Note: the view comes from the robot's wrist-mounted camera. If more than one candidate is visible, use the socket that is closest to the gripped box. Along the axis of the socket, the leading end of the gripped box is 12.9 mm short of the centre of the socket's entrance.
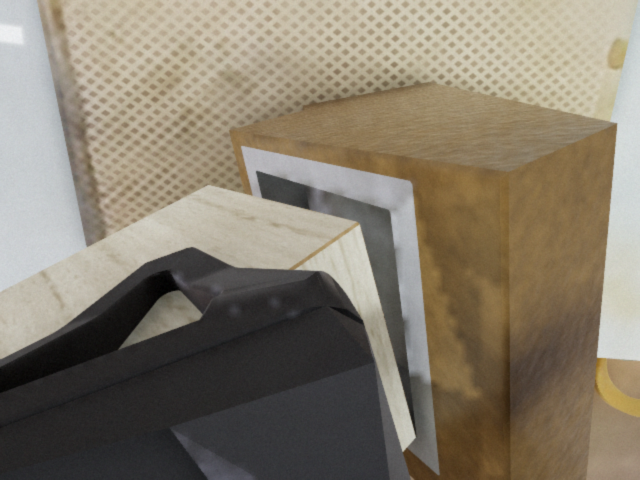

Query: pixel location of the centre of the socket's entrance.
[328, 291]
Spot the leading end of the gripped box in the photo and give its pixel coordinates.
[305, 301]
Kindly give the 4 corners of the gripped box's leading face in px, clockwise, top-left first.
[209, 184], [360, 221], [417, 437], [276, 344]
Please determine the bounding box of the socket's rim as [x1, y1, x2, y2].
[255, 170, 416, 438]
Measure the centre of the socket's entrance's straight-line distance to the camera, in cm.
17.8 cm
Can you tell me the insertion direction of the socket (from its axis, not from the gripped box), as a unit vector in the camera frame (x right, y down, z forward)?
[0.82, -0.35, 0.45]
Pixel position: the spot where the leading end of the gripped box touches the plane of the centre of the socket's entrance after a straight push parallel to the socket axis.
[334, 287]
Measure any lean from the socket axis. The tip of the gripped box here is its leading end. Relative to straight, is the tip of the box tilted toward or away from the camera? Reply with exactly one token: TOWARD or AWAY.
AWAY
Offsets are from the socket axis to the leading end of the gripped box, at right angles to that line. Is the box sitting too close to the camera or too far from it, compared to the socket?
Too close
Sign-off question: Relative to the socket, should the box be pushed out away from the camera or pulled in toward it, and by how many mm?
Out away from the camera, 6.5 mm
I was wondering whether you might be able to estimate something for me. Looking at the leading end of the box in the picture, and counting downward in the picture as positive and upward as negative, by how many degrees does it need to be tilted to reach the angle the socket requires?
+10°
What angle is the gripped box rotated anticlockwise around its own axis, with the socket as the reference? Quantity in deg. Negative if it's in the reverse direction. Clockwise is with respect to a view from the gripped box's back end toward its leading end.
0
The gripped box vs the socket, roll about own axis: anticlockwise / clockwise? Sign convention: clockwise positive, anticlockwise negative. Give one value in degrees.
0
